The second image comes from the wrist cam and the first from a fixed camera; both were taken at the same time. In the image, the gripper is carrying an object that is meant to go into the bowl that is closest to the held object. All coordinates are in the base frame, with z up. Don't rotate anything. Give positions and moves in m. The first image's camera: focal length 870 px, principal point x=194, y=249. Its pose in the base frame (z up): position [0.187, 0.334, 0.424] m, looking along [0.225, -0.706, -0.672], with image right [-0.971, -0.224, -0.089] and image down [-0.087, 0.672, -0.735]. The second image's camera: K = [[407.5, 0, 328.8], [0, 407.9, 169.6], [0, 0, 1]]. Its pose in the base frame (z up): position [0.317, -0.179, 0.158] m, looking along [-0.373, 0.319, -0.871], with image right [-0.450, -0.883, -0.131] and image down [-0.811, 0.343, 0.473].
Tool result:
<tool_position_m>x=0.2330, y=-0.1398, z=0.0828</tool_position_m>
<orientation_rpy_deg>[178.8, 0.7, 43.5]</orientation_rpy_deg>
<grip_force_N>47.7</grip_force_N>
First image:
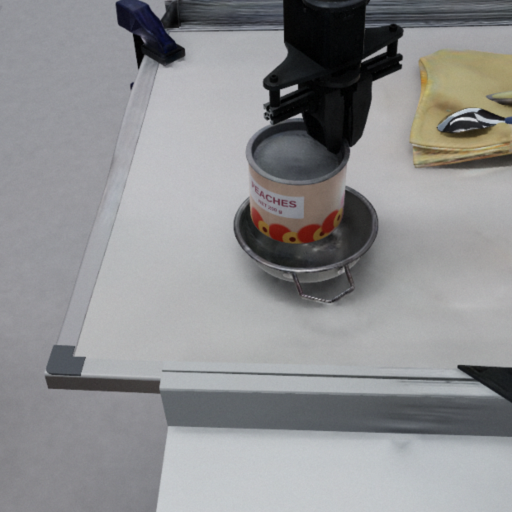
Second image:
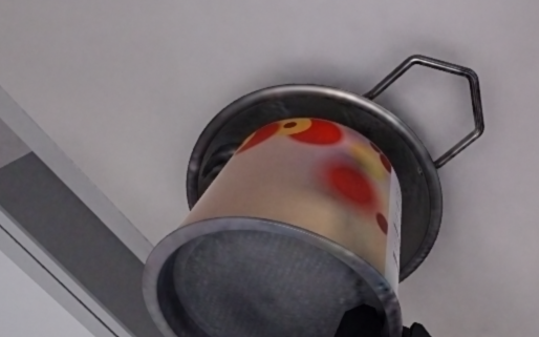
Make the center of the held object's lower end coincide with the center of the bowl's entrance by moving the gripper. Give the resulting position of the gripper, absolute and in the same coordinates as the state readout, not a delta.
x=0.2261, y=-0.1339, z=0.0792
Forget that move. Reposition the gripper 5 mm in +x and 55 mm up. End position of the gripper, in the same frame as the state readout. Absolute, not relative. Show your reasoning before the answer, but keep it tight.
Now at x=0.2330, y=-0.1398, z=0.0828
Move by x=0.0050, y=0.0000, z=0.0550
x: 0.2330 + 0.0050 = 0.2380
y: -0.1398 + 0.0000 = -0.1398
z: 0.0828 + 0.0550 = 0.1378
So: x=0.2380, y=-0.1398, z=0.1378
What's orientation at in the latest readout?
[178.8, 0.7, 43.5]
